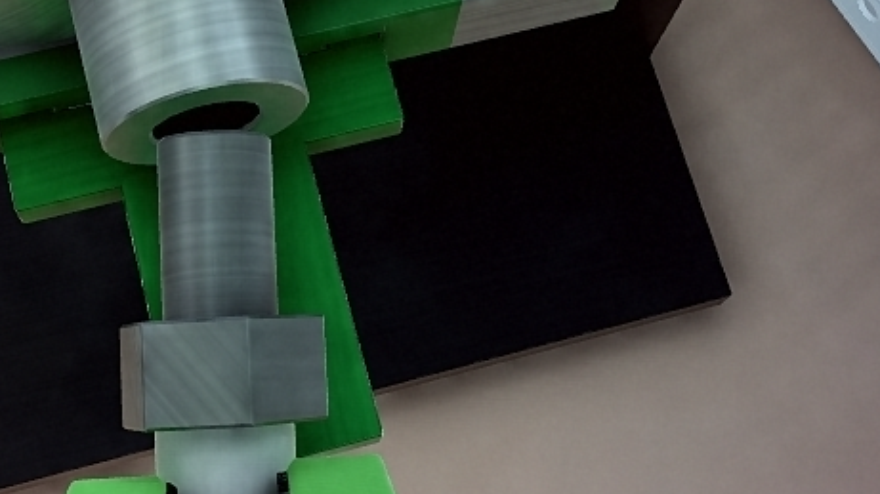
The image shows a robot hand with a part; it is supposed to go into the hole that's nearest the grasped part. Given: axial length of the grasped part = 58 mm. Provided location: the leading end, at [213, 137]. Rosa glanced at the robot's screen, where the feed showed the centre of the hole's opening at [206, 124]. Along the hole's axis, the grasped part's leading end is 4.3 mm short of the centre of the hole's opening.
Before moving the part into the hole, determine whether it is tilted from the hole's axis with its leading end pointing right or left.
Right
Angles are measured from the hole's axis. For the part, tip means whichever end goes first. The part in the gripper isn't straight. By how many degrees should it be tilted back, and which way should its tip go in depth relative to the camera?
9.5°, tip away from the camera
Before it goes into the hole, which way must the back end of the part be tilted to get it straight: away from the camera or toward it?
The back end must be tilted 9.5° toward the camera.
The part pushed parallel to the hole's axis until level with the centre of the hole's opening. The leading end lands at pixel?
[202, 93]
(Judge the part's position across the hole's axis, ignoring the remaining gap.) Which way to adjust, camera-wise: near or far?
Far.
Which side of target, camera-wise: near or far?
Near.
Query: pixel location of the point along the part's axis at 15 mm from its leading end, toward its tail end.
[220, 308]
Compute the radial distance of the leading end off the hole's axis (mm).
9.0
